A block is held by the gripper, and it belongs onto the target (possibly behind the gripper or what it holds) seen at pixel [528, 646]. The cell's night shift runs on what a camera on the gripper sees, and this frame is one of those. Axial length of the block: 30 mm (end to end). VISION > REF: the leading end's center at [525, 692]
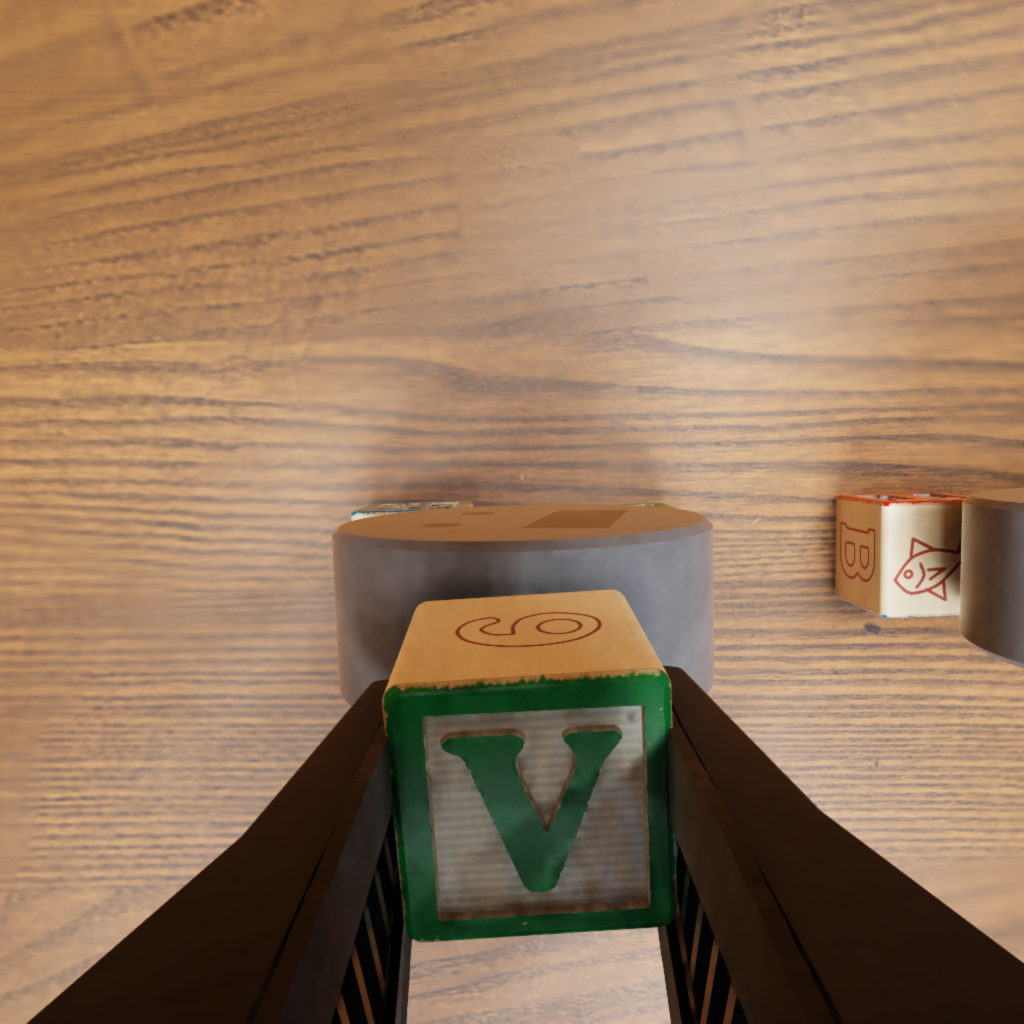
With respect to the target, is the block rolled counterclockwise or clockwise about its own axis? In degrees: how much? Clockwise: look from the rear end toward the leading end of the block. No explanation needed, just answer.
counterclockwise, 2°
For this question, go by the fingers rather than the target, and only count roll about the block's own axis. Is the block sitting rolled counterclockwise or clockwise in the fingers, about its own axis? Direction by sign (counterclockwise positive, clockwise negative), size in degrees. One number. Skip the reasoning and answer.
1
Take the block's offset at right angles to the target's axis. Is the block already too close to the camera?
No
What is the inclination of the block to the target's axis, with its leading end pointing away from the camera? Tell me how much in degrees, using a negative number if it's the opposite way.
-5
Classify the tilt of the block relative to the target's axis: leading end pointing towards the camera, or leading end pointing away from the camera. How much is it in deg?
towards, 5°
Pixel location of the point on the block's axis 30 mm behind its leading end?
[534, 813]
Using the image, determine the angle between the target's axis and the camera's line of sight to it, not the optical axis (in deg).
15°
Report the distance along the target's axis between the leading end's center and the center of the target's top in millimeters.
10.9 mm
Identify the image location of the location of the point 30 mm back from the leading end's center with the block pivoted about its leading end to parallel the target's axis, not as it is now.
[532, 788]
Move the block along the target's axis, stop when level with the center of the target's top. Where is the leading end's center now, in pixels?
[523, 670]
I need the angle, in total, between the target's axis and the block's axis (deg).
5°
